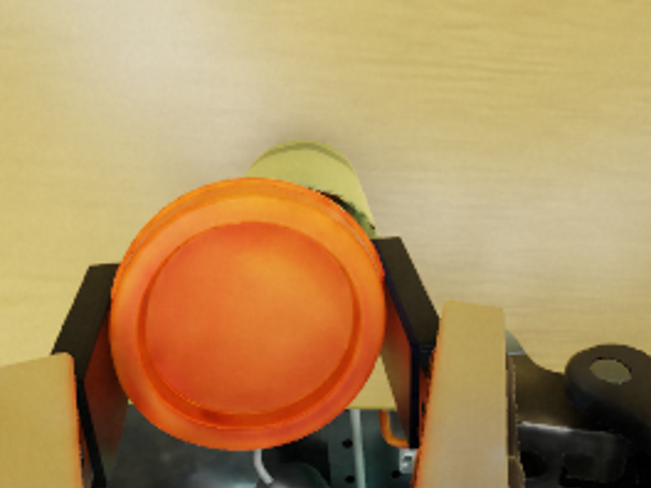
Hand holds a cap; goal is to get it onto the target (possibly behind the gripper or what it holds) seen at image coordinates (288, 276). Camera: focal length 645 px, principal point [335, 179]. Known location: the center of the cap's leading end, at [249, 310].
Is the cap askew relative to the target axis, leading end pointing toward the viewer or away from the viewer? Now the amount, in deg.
6° away
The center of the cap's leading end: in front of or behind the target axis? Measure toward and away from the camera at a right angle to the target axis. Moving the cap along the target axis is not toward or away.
in front
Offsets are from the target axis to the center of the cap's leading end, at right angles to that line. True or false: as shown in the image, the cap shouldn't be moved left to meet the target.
True
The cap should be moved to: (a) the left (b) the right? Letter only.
b
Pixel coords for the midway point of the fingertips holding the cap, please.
[252, 285]
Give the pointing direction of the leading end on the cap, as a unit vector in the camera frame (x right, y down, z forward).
[-0.10, -0.26, 0.96]
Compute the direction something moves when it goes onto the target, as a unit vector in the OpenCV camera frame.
[-0.07, -0.37, 0.93]
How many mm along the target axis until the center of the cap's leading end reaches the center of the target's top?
23.9 mm
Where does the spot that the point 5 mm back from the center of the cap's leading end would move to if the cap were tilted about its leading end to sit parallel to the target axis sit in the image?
[248, 326]
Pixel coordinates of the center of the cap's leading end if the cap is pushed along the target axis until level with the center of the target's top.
[254, 251]
